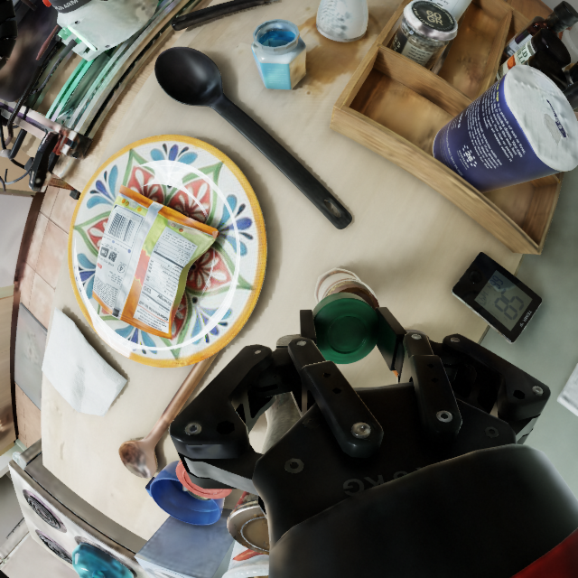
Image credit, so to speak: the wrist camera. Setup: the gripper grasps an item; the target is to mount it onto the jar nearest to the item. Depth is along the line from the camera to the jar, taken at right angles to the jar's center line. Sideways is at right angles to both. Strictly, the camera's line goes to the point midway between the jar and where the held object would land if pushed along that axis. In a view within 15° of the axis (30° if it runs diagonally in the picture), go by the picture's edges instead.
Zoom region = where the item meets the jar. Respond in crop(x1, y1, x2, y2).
crop(280, 280, 400, 400)
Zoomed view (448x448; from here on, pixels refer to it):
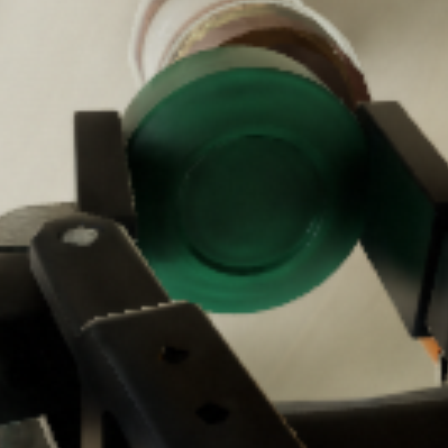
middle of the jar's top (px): (274, 129)
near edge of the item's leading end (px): (172, 61)

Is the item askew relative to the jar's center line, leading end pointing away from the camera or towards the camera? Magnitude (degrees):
towards, 6.4 degrees

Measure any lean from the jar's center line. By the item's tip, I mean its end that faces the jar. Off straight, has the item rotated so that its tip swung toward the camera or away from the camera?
Toward the camera

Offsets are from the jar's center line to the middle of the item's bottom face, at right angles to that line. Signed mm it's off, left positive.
9 mm

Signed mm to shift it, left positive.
-9 mm
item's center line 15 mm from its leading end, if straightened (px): (241, 187)
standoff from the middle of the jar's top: 0.4 cm
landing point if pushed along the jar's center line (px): (227, 155)
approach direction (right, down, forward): [0.06, -0.14, 0.99]
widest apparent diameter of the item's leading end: 240 px
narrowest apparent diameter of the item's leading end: 219 px
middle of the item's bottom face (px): (230, 161)
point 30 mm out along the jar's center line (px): (307, 177)
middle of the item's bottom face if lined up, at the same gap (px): (278, 135)
